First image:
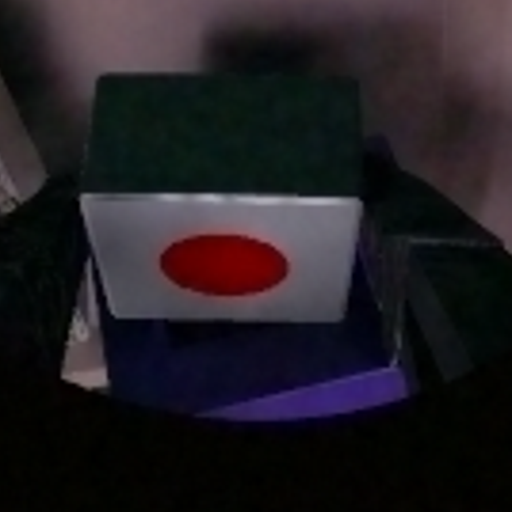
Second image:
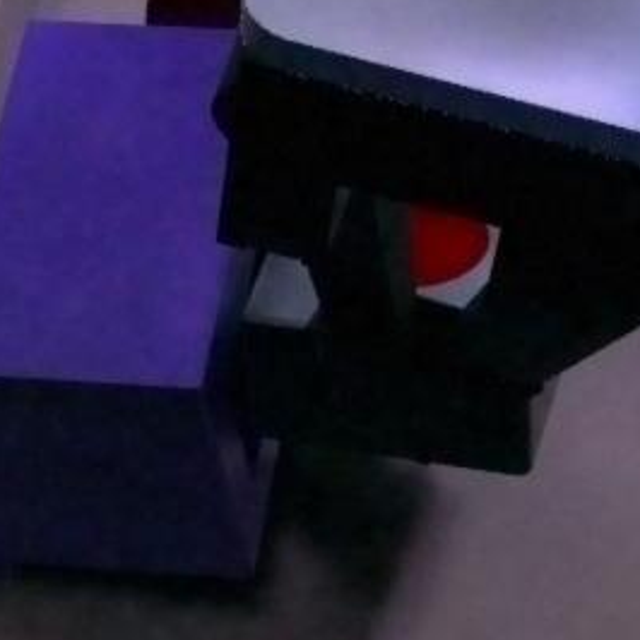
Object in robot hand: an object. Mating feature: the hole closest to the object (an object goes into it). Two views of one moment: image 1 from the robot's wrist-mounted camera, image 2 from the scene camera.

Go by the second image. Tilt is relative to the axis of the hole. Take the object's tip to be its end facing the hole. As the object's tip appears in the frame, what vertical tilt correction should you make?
Tip tilted down
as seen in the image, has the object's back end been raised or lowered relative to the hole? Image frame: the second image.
it's been lowered.
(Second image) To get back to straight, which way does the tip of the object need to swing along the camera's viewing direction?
Toward the camera
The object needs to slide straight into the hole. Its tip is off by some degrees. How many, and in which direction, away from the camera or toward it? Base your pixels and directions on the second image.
2 degrees, away from the camera.
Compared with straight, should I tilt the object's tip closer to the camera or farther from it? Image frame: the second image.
Closer to the camera.
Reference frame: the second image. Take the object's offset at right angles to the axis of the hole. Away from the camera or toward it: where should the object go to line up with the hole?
Toward it
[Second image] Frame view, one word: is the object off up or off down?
up
